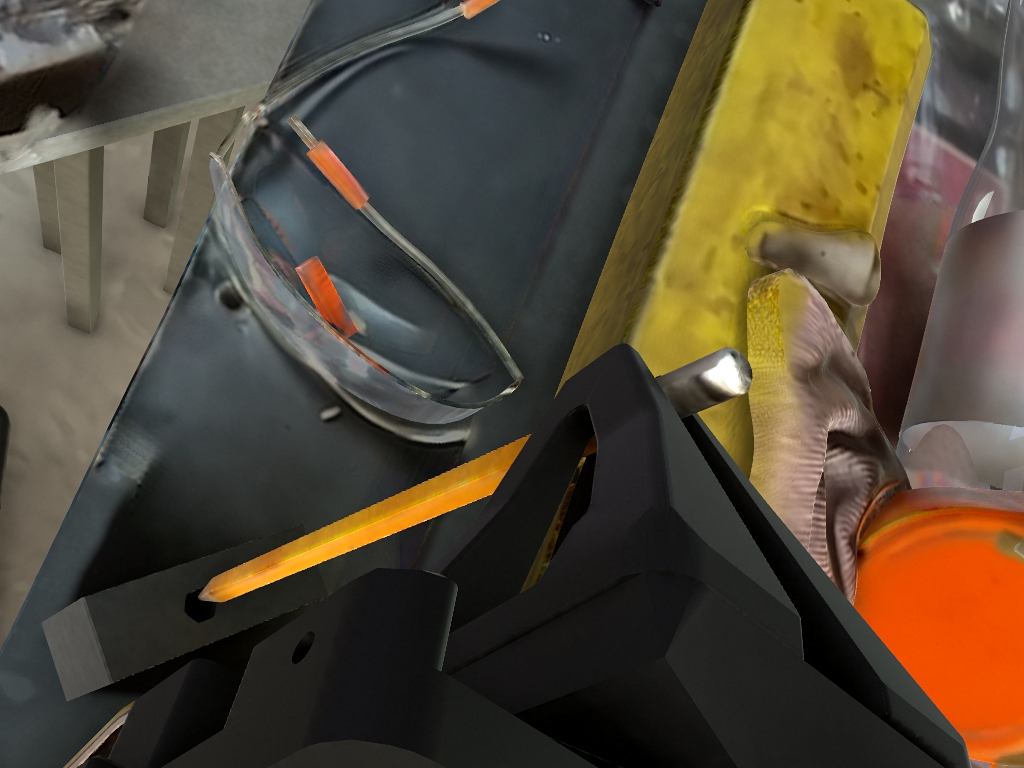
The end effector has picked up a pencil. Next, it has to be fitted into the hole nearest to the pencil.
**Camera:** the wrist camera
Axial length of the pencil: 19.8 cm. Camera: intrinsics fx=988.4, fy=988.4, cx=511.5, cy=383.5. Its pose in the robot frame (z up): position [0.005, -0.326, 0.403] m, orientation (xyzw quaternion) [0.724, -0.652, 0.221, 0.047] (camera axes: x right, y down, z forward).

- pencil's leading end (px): (199, 598)
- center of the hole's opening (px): (200, 604)
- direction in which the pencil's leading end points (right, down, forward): [-0.62, 0.32, 0.71]
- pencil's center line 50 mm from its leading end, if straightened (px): (277, 559)
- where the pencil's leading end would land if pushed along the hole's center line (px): (196, 599)
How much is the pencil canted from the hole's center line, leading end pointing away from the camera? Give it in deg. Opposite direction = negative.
1
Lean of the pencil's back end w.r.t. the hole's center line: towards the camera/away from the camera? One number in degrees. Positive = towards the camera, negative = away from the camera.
1
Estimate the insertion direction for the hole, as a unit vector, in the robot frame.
[-0.19, 0.27, -0.94]
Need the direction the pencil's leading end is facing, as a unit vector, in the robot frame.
[-0.16, 0.27, -0.95]
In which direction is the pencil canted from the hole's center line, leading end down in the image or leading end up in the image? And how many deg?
up, 1 degree
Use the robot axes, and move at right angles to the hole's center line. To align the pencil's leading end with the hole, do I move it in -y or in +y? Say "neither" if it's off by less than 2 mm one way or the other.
neither
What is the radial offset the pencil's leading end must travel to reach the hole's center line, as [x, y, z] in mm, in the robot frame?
[-1.5, -1.3, -0.1]
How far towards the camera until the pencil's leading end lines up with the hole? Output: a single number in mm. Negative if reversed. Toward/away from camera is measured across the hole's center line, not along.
-0.4
